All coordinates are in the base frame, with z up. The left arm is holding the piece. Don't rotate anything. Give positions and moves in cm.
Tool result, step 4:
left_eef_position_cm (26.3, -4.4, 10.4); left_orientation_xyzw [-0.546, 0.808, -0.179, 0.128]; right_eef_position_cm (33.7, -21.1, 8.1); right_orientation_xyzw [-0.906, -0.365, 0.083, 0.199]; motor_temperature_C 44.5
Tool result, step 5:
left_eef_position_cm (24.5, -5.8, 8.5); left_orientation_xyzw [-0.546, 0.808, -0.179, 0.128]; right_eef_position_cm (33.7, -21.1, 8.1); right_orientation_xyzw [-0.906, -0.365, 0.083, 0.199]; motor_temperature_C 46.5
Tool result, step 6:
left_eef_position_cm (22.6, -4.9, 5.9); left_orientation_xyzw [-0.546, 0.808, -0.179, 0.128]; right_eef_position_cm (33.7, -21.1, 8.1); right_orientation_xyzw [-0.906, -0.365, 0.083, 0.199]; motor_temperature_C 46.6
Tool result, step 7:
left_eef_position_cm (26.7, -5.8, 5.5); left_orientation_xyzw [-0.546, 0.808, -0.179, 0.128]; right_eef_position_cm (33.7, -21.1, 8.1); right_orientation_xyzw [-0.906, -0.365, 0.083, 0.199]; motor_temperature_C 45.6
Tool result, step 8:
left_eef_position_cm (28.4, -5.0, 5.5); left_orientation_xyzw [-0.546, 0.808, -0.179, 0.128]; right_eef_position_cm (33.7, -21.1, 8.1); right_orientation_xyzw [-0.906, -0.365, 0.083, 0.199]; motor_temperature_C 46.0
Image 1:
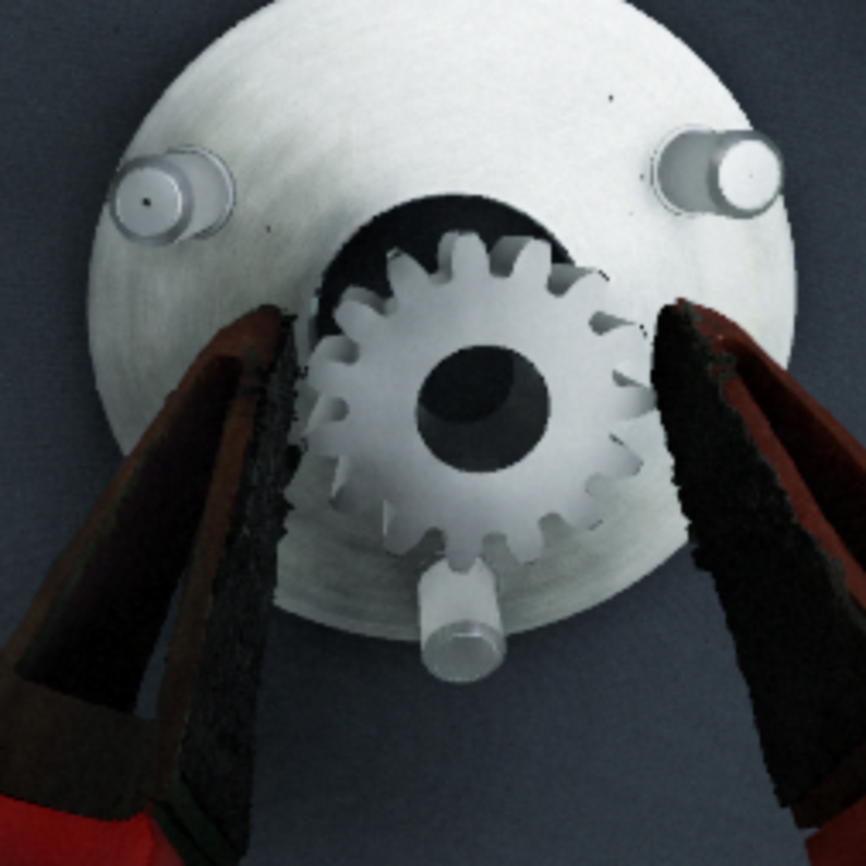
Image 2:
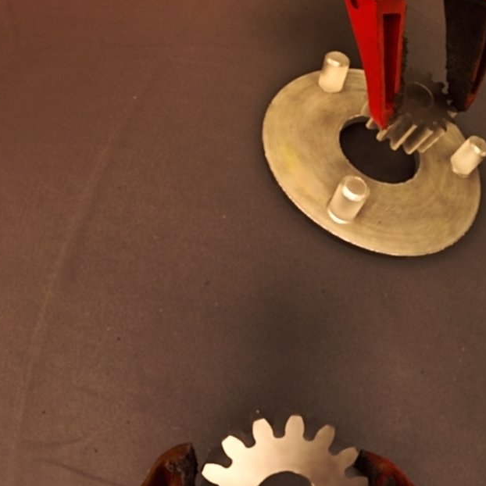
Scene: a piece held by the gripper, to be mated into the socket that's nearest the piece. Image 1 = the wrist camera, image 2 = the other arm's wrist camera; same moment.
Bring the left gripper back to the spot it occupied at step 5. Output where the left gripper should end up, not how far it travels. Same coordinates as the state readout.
(24.5, -5.8, 8.5)
